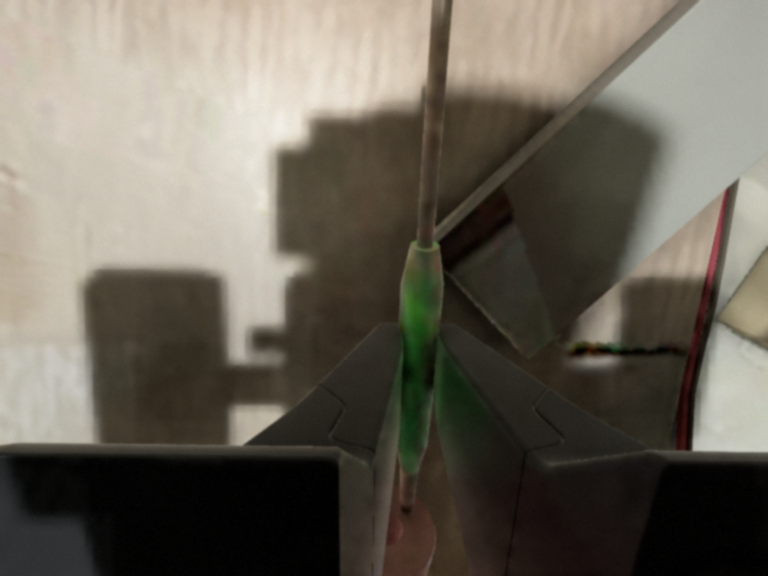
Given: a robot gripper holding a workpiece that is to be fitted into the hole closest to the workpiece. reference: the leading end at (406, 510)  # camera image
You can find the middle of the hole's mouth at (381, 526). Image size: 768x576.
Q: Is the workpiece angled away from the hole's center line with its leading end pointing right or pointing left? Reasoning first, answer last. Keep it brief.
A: Leading end at (406, 510)
50 mm back along its center line: (418, 339)
If it were straight, that would be at (448, 341)
The difference has a component of 30.3 px left
At about 5.11 px/mm, that's 30.3 / 5.11 = 5.9 mm
Its rear end leans asin(5.9 / 50) = 7° that way, so its leading end points right
=> right
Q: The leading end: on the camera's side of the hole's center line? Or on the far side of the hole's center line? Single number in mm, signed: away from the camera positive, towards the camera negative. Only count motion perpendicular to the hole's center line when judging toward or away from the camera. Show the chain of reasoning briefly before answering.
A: Leading end at (406, 510), hole at (381, 526)
Gap along the axis ≈ 1.2 mm
Pushed straight in, it lands at (405, 513)
Its miss has a component of 19.1 px away from the camera
Scale that way ≈ 3.53 px/mm
Offset = 19.1 / 3.53 = 5.4 mm
=> 5.4
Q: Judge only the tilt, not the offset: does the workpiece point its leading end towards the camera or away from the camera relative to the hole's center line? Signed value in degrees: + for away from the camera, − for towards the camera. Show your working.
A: If it were straight, the workpiece would be seen about 40° from end-on
It's seen about 38° from end-on
Its rear end leans 40 - 38 = 2° towards the camera, so its leading end points away from the camera
=> 2
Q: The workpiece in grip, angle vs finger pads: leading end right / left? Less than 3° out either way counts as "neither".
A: neither
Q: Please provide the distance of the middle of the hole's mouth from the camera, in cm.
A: 13.8 cm
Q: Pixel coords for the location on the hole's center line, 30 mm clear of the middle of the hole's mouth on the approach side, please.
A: (402, 432)
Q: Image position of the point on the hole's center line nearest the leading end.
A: (382, 523)
